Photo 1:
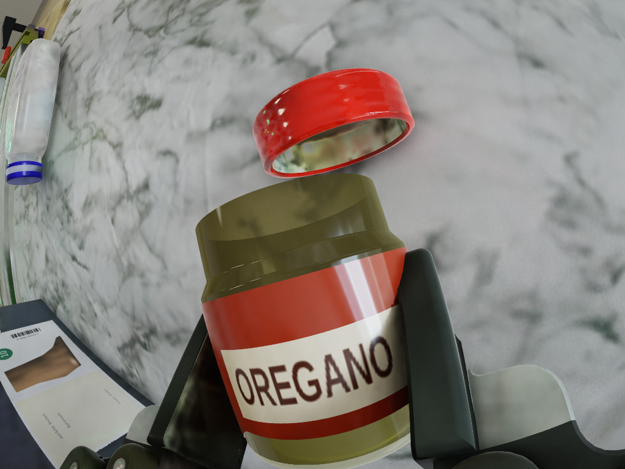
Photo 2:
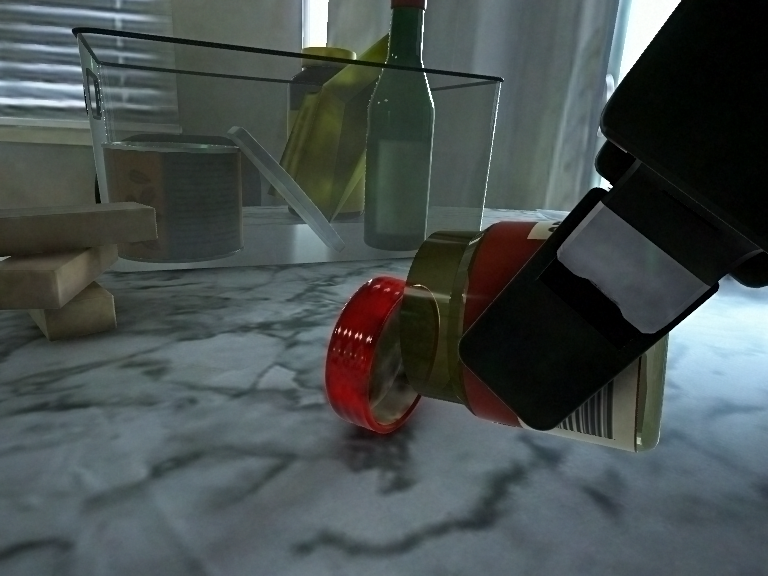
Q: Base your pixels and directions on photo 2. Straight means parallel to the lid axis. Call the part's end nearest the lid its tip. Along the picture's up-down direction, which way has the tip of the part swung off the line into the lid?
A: Downward
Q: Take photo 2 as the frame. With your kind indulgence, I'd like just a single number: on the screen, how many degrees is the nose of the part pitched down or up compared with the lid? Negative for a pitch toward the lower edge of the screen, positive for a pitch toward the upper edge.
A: -7°
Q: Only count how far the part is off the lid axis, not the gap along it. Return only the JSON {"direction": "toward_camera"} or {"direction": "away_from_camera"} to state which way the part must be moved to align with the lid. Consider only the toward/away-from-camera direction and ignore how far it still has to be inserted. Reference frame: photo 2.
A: {"direction": "away_from_camera"}
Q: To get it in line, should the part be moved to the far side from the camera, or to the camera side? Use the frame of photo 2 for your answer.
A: To the far side from the camera, 19 mm.
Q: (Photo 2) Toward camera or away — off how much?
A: 19 mm toward the camera.
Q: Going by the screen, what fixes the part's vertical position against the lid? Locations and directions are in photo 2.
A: Bring it lower
